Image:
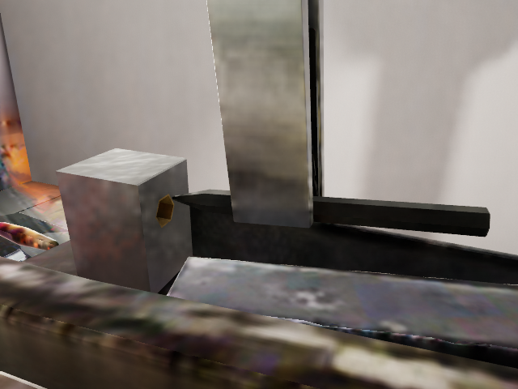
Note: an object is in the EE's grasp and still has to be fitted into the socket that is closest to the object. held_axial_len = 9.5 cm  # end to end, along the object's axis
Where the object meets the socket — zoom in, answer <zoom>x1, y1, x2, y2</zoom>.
<zoom>140, 140, 250, 250</zoom>
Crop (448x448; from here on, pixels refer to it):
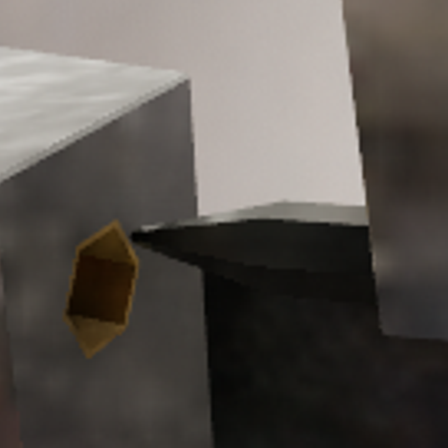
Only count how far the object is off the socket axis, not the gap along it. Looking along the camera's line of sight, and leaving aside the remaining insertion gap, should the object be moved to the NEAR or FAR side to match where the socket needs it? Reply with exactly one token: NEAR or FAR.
NEAR
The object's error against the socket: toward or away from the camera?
Away
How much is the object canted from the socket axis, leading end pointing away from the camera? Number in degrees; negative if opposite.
+2.0
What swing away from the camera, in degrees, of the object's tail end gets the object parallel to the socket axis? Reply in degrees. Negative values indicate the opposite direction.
+2.0
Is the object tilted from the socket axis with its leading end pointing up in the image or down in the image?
down
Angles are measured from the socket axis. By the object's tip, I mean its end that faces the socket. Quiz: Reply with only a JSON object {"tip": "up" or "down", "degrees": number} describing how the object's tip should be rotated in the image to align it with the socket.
{"tip": "up", "degrees": 5.0}
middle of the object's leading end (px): (132, 236)
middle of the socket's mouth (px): (102, 288)
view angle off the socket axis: 58.1°
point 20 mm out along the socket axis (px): (316, 330)
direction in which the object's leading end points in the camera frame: [-0.94, -0.06, 0.34]
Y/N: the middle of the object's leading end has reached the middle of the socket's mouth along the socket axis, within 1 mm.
yes
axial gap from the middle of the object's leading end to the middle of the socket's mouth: 0.08 cm
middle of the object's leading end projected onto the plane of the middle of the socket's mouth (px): (124, 234)
